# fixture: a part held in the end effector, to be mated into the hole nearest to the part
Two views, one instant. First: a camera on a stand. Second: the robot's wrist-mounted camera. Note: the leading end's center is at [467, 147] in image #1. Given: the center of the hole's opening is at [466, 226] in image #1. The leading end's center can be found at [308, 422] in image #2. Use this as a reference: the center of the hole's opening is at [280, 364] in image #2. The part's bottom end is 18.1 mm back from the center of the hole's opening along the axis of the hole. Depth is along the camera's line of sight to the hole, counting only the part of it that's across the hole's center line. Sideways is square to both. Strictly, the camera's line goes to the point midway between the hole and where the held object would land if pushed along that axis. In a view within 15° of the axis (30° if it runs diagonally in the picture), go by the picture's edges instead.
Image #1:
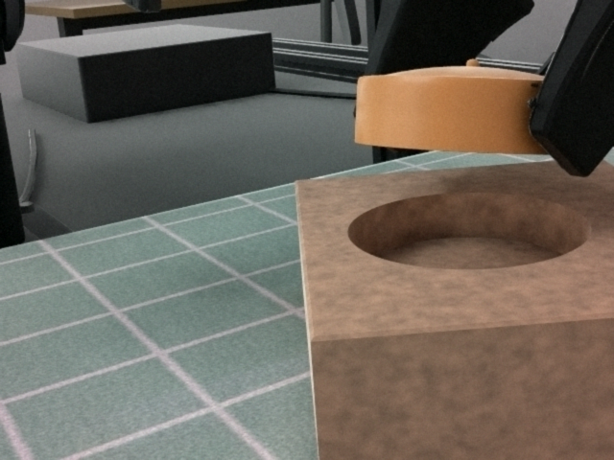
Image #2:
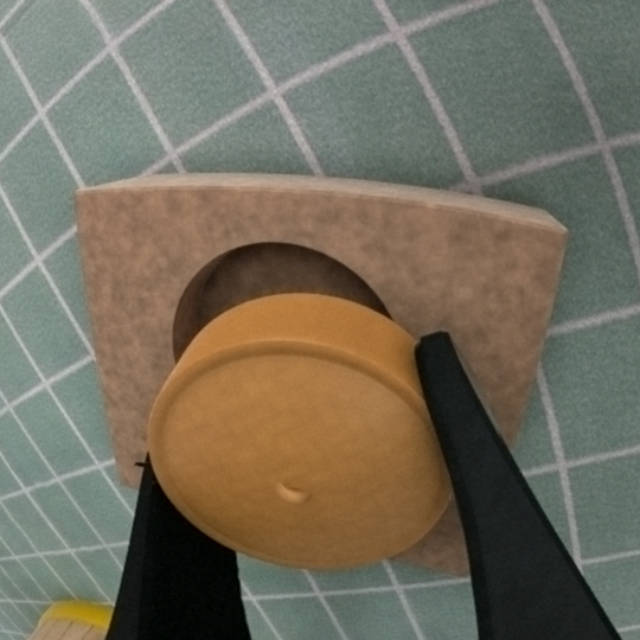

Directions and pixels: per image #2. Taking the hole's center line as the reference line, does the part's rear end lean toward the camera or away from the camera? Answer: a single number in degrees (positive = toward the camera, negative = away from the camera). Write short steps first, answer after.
Leading end at [308, 422]
20 mm back along its center line: [294, 486]
If it were straight, that would be at [276, 474]
The difference has a component of 1.1 px away from the camera
At about 3.9 px/mm, that's 1.1 / 3.9 = 0.3 mm
Its rear end leans asin(0.3 / 20) = 1° that way, so its leading end points toward the camera
So: -1
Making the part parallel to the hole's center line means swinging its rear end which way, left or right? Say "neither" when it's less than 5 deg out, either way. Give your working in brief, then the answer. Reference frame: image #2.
Leading end at [308, 422]
20 mm back along its center line: [294, 486]
If it were straight, that would be at [276, 474]
The difference has a component of 21.6 px right
At about 5.24 px/mm, that's 21.6 / 5.24 = 4.1 mm
Its rear end leans asin(4.1 / 20) = 12° that way, so its leading end points left
So: left
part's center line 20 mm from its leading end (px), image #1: [472, 73]
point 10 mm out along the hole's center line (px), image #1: [465, 189]
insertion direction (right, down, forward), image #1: [0.07, 0.95, 0.32]
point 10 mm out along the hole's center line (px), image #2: [265, 381]
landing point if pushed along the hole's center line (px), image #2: [330, 386]
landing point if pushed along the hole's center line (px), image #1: [468, 210]
